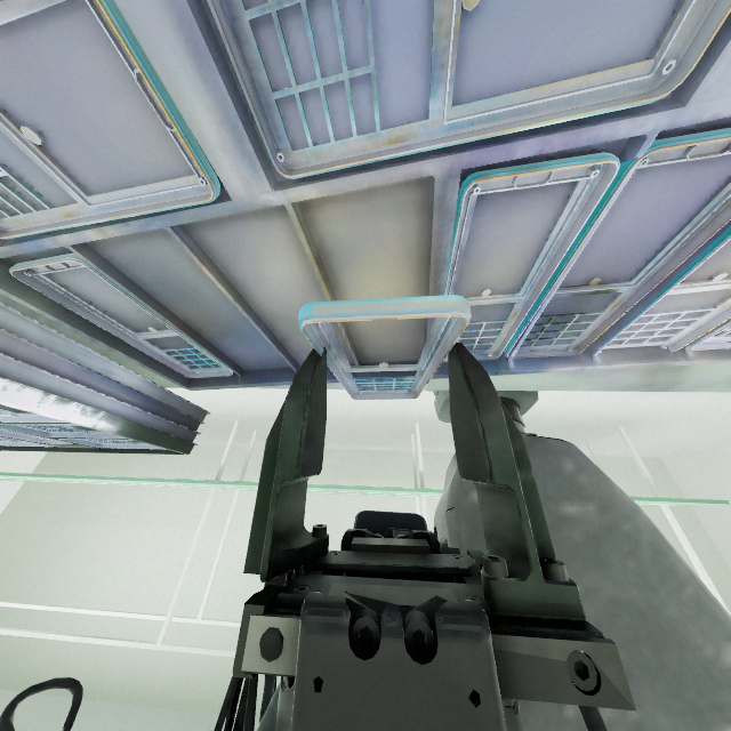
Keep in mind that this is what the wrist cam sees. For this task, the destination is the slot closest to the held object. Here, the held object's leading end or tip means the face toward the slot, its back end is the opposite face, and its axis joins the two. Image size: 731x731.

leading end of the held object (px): (383, 365)
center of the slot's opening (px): (382, 314)
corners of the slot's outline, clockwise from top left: (289, 203), (436, 170), (425, 366), (360, 371)
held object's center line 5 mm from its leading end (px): (383, 373)
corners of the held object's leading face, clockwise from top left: (295, 300), (472, 290), (416, 389), (352, 390)
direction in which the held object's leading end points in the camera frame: [0.00, -0.94, 0.33]
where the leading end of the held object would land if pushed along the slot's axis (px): (383, 317)
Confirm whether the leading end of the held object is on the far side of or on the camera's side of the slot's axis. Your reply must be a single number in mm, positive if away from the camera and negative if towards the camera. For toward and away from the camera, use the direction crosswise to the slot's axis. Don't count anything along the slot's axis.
3
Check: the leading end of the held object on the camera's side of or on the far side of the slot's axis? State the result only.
far side
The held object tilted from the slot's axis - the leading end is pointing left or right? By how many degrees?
1 degree left
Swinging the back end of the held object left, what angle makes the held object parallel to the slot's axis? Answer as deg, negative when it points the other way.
1
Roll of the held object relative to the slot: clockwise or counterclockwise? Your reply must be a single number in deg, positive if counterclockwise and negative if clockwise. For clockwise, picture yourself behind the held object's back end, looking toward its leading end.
-6
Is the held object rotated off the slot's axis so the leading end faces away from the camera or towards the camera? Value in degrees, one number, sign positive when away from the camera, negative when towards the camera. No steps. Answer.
-13
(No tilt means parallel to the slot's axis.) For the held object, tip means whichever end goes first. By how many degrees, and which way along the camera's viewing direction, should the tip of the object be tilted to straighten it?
13° away from the camera
